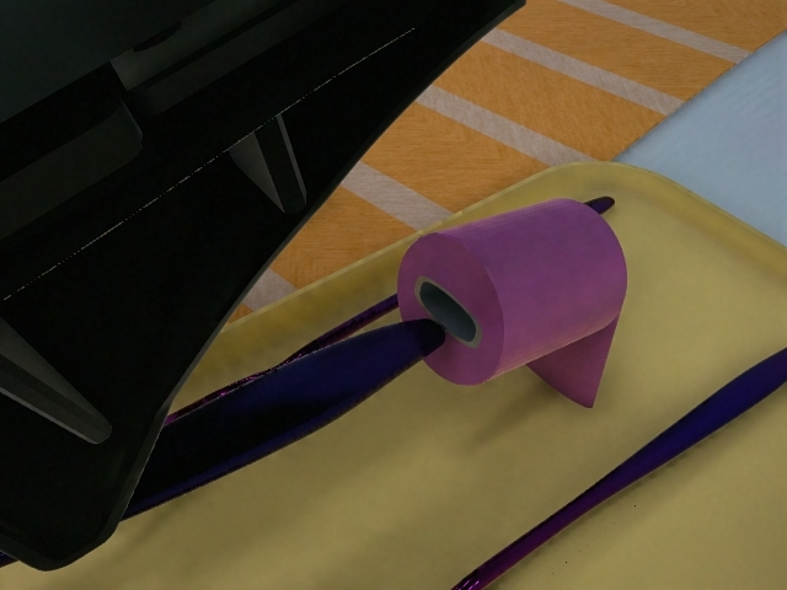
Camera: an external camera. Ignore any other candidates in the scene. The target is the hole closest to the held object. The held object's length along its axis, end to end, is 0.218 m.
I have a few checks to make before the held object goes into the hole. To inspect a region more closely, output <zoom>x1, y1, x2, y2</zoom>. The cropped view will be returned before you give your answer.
<zoom>220, 240, 510, 530</zoom>
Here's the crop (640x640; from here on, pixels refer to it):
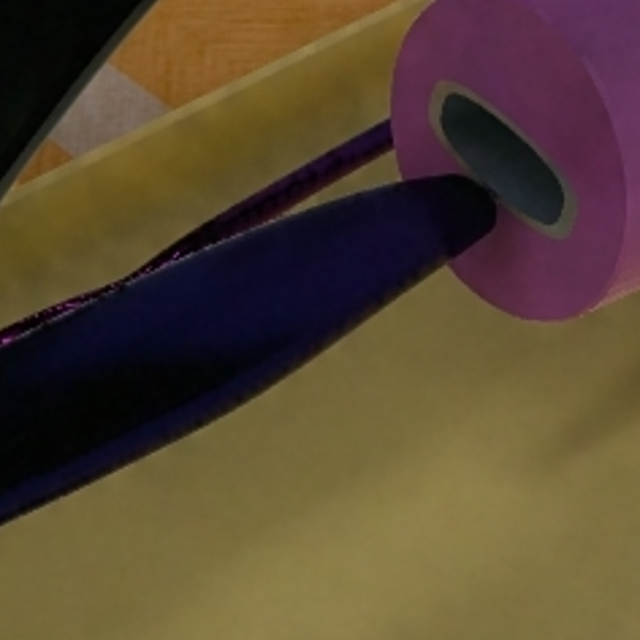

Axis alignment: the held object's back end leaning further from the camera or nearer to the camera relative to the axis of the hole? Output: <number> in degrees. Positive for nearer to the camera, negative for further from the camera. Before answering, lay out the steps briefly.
If it were straight, the held object would be seen about 52° from end-on
It's seen about 60° from end-on
Its back end leans 60 - 52 = 8° further from the camera, so its leading end points nearer to the camera
So: -8

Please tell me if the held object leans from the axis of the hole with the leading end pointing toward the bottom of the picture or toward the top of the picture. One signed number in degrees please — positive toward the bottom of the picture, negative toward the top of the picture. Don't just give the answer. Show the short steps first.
Leading end at (488, 193)
50 mm back along its center line: (70, 398)
If it were straight, that would be at (78, 348)
The difference has a component of 45.5 px toward the bottom of the picture
At about 10.94 px/mm, that's 45.5 / 10.94 = 4.2 mm
Its back end leans asin(4.2 / 50) = 5° that way, so its leading end points toward the top of the picture
So: -5

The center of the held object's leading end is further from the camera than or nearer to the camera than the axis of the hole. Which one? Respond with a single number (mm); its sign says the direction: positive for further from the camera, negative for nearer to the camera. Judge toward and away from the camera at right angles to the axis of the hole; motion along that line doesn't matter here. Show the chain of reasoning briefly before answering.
Leading end at (488, 193), hole at (500, 157)
Gap along the axis ≈ 0.3 mm
Pushed straight in, it lands at (490, 193)
Its miss has a component of 21.2 px further from the camera
Scale that way ≈ 5.88 px/mm
Offset = 21.2 / 5.88 = 3.6 mm
So: +3.6

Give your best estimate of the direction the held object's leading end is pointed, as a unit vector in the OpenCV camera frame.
[0.81, -0.36, 0.46]

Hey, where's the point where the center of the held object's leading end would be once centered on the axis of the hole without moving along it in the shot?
(497, 158)

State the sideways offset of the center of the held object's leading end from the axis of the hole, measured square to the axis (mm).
4.8
